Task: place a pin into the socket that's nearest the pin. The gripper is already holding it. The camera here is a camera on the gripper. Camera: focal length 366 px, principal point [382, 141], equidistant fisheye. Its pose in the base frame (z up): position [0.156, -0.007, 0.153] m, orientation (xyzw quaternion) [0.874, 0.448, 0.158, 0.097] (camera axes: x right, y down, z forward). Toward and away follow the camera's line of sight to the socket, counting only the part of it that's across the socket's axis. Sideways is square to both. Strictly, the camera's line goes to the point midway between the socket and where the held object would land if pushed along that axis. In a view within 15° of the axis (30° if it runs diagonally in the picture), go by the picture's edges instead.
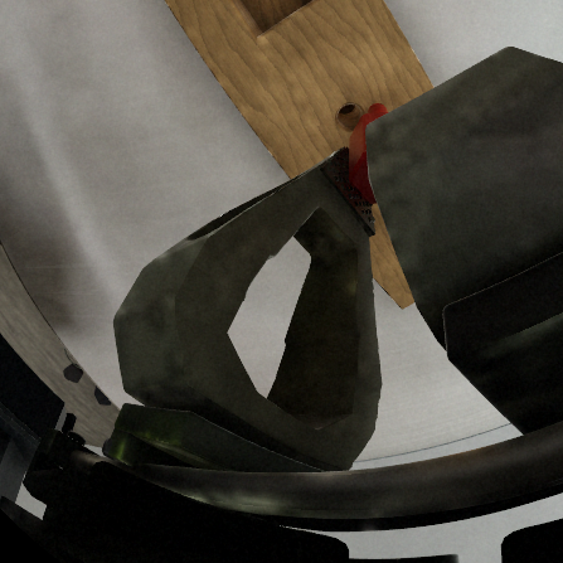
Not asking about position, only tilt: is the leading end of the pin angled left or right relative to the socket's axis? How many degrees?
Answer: 11 degrees right

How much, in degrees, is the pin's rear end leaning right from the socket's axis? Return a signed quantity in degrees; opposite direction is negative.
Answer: -11

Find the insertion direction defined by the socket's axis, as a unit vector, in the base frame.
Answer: [0.00, 0.00, -1.00]

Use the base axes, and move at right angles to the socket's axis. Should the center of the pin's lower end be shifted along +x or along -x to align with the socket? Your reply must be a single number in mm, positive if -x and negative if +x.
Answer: 2

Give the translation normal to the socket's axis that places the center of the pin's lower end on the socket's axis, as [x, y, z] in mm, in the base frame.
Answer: [-1.9, -9.9, 0.0]

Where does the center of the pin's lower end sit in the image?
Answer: [376, 106]

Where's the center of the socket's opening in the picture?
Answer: [350, 117]

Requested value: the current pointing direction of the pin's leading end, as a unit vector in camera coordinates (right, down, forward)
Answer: [-0.07, -0.49, 0.87]

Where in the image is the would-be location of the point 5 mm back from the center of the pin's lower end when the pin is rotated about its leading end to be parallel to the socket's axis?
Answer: [379, 109]

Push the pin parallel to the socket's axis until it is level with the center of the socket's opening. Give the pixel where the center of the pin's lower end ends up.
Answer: [375, 105]

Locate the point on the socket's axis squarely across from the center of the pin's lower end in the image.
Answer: [350, 118]

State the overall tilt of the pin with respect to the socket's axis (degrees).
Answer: 13
